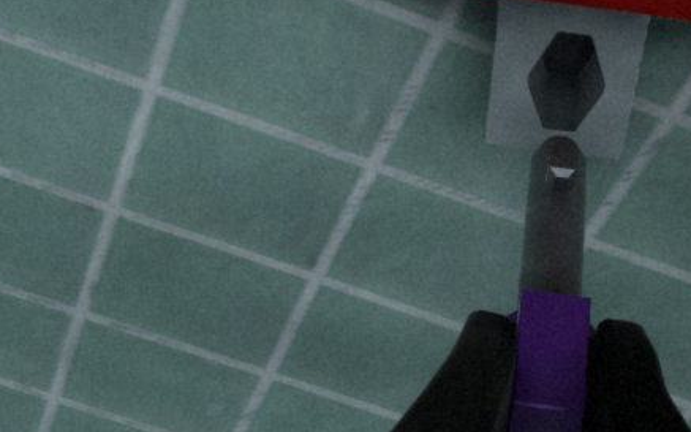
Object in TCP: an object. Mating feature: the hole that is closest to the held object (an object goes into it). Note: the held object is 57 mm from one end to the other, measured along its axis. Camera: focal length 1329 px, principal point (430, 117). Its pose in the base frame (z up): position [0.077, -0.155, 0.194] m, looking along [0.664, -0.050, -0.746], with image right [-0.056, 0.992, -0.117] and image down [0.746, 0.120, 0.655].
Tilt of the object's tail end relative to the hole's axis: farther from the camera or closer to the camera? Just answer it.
Farther
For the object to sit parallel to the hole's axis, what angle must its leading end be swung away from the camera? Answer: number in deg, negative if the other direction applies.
3.2
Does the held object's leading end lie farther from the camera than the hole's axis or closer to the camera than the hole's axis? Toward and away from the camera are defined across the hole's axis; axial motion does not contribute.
Farther
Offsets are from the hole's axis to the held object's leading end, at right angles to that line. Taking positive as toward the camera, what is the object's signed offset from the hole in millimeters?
-2.1 mm
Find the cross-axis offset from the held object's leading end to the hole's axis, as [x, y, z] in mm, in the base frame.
[-2.1, 0.2, 0.0]
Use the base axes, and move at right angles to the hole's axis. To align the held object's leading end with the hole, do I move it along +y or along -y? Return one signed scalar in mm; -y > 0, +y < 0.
-0.2
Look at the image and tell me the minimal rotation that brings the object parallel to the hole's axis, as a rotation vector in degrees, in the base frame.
[0, -3, 0]
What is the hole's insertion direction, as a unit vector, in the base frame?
[0.00, 0.00, -1.00]
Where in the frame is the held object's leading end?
(560, 142)
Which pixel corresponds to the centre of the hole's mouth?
(566, 83)
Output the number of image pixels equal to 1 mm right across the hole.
6.2
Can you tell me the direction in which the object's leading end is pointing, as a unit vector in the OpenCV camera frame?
[0.12, -0.70, 0.71]
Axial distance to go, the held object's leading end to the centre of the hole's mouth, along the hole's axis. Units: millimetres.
12.0 mm
